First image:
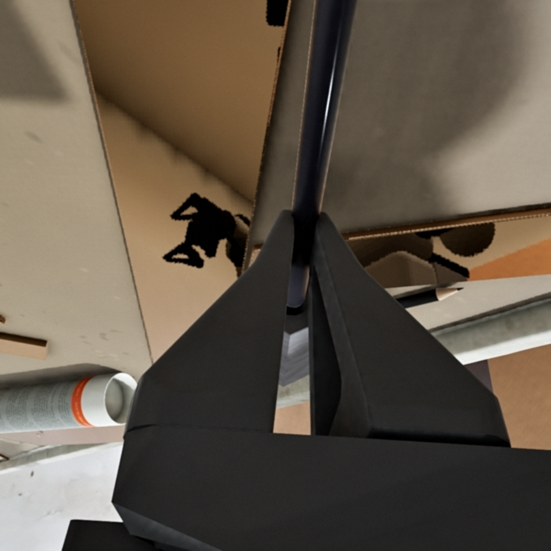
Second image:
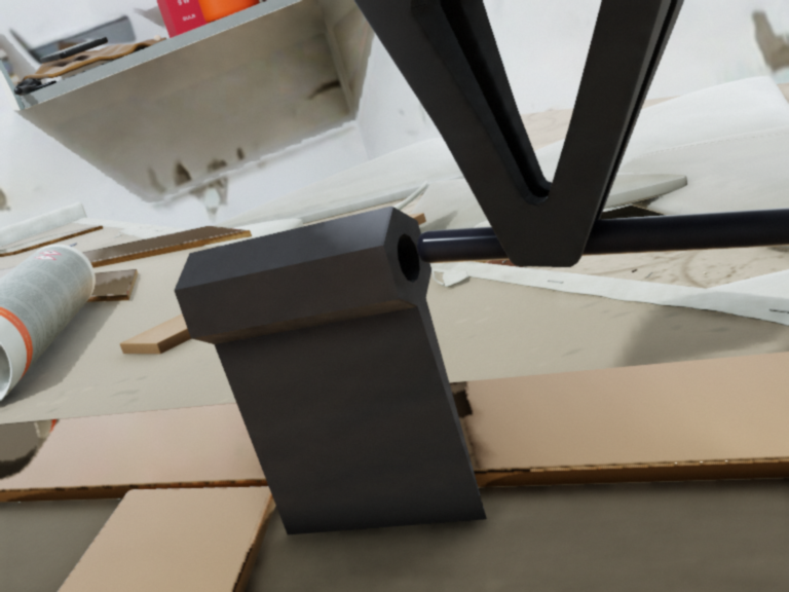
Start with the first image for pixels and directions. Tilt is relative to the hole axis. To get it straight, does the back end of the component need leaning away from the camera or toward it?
Toward the camera

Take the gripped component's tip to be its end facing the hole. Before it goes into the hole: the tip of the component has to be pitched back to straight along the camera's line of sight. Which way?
Away from the lens

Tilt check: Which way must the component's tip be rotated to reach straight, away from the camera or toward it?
The tip must be rotated 8° away from the camera.

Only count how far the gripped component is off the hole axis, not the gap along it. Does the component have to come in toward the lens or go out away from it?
out

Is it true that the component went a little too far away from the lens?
No

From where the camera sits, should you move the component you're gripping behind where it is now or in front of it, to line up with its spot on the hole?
Behind
